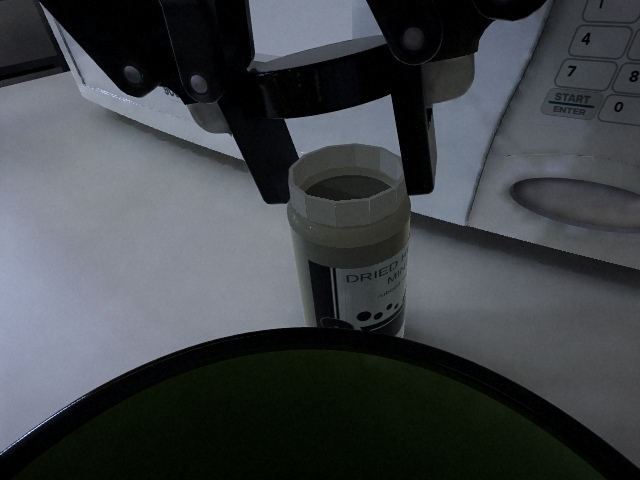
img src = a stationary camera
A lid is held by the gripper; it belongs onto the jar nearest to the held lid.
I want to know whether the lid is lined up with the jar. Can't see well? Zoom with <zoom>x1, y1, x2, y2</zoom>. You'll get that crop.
<zoom>200, 0, 490, 290</zoom>
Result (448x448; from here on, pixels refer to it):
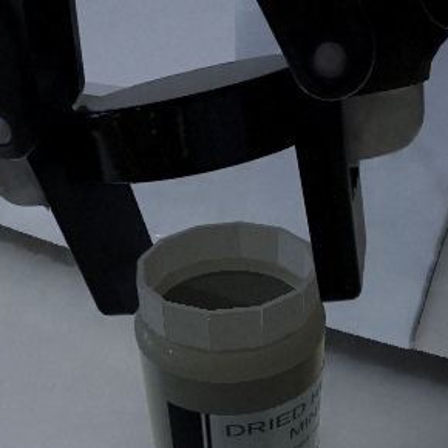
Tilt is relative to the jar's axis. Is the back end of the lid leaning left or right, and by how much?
Left, 8°
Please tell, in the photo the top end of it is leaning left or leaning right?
left
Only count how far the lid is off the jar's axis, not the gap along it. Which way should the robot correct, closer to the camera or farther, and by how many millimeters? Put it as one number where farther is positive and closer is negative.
-1.5 mm
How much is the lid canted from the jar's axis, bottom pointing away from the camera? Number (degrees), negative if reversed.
-9
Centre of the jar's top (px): [226, 262]
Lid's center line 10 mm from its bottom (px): [193, 90]
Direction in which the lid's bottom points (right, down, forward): [0.21, 0.86, 0.47]
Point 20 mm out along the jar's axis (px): [221, 170]
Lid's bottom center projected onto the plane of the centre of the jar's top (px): [211, 260]
